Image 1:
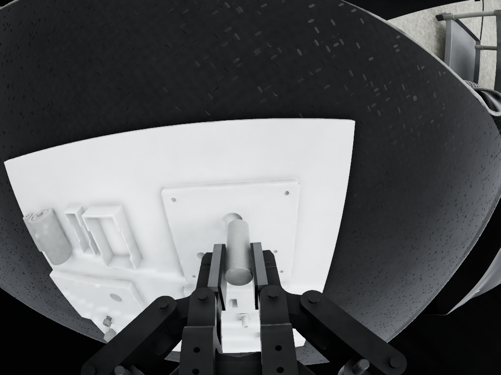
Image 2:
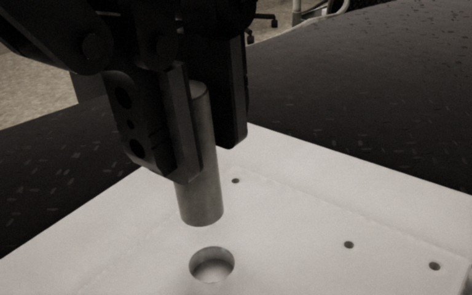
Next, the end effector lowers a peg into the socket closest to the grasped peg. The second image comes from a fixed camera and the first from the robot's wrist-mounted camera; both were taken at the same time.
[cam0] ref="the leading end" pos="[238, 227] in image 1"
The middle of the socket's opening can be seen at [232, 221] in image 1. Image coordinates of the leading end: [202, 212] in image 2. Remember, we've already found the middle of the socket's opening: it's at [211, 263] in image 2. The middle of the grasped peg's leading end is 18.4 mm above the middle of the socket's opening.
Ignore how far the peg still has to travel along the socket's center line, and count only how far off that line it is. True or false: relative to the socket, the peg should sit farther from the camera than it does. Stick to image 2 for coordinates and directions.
False

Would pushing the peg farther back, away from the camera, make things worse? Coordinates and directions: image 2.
Yes
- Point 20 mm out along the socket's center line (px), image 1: [232, 236]
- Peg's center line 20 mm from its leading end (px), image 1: [238, 244]
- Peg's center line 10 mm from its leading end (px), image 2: [198, 191]
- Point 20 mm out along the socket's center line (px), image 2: [206, 224]
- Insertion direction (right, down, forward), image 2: [0.06, 0.83, 0.55]
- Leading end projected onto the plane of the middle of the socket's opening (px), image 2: [207, 247]
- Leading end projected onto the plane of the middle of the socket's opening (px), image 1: [237, 214]

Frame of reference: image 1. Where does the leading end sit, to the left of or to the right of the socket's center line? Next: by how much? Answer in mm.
4.6 mm right

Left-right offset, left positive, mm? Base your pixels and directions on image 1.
-4.6 mm
